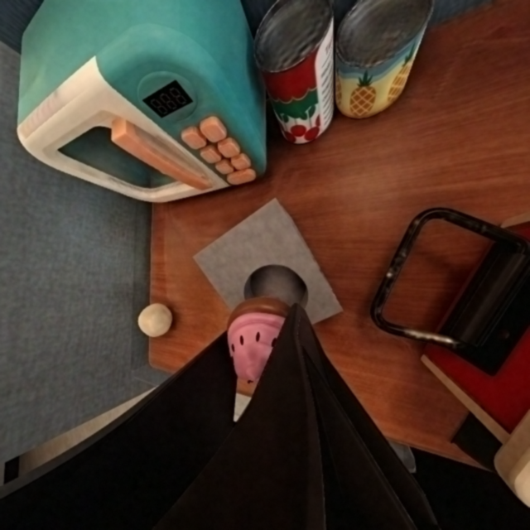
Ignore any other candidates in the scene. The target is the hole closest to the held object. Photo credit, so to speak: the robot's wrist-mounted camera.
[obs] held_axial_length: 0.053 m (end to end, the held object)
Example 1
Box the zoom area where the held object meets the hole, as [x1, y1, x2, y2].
[200, 200, 380, 380]
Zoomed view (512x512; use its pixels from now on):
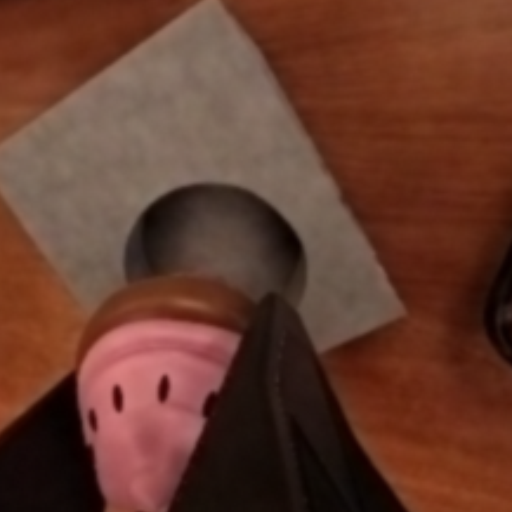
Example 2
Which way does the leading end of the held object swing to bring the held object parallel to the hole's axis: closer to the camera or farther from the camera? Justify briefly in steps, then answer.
If it were straight, the held object would be seen about 30° from end-on
It's seen about 39° from end-on
Its rear end leans 39 - 30 = 9° farther from the camera, so its leading end points closer to the camera
Final answer: Farther
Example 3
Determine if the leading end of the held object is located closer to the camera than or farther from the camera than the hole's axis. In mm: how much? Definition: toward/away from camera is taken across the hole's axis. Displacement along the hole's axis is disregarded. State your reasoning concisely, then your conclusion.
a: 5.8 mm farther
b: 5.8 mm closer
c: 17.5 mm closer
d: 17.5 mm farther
Leading end at (202, 312), hole at (212, 272)
Gap along the axis ≈ 13.5 mm
Pushed straight in, it lands at (208, 289)
Its miss has a component of 17.8 px farther from the camera
Scale that way ≈ 3.08 px/mm
Offset = 17.8 / 3.08 = 5.8 mm
Final answer: a
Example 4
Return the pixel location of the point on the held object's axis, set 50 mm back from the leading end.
(160, 491)
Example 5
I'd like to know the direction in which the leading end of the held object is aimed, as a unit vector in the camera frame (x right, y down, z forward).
[0.18, -0.39, 0.90]
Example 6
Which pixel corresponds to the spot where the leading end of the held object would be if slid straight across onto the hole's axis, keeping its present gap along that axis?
(207, 293)
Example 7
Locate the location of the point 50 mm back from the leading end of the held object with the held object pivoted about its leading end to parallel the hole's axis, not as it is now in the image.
(166, 459)
